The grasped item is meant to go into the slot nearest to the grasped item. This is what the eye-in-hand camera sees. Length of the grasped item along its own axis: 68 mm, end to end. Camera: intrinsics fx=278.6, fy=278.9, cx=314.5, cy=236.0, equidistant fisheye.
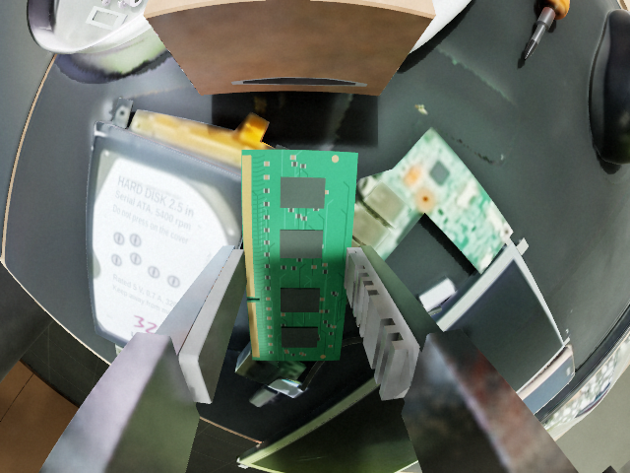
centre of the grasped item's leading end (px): [299, 149]
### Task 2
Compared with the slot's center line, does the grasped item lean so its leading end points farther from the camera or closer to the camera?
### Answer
closer
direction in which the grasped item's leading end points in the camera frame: [0.04, -0.95, -0.30]
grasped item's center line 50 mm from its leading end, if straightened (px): [300, 340]
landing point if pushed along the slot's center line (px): [301, 82]
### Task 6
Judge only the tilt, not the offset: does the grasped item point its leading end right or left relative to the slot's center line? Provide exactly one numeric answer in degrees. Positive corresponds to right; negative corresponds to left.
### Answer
1
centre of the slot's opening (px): [299, 81]
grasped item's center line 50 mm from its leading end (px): [296, 318]
